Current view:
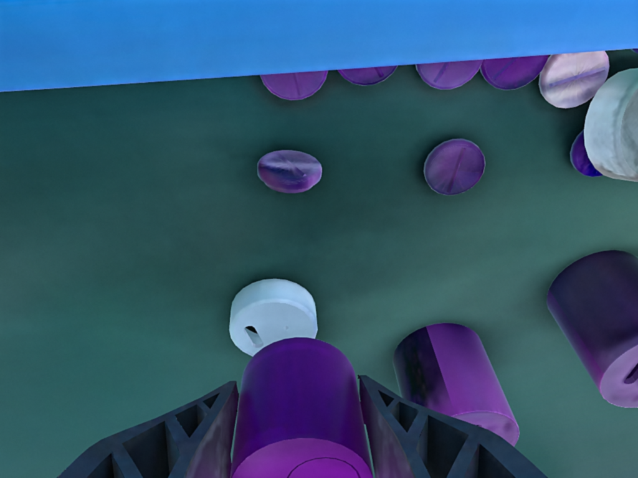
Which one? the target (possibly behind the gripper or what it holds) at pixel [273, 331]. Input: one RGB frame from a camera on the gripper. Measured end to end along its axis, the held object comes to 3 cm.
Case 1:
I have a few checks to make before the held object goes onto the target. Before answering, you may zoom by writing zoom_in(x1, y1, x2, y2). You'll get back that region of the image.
zoom_in(150, 228, 400, 478)
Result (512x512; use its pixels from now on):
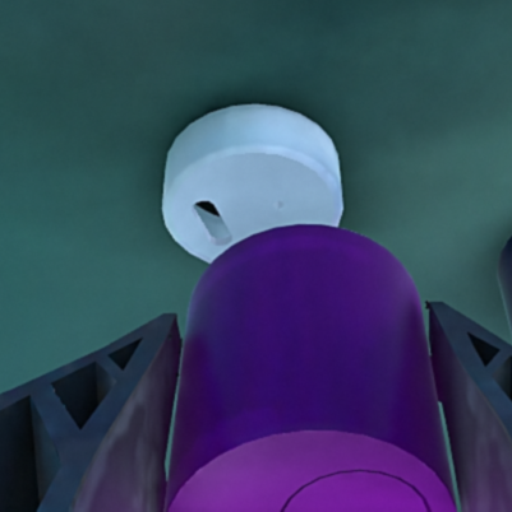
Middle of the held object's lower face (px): (304, 318)
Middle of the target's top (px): (253, 212)
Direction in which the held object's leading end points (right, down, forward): [-0.05, -0.43, 0.90]
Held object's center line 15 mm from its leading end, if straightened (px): (311, 432)
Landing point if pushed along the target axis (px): (299, 223)
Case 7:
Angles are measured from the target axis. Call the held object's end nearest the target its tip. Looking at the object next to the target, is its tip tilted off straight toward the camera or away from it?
Its tip is tilted off away from the camera.
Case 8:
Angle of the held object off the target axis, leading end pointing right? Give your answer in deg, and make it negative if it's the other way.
1
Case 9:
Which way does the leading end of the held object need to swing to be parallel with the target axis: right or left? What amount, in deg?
1° left
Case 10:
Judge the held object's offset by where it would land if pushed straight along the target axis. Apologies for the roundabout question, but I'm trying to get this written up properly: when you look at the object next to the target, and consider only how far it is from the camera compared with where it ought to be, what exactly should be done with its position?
Move it closer to the camera
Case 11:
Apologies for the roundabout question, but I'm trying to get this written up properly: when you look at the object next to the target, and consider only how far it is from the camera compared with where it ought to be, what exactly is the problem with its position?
It's too far from the camera
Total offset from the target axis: 6.3 mm
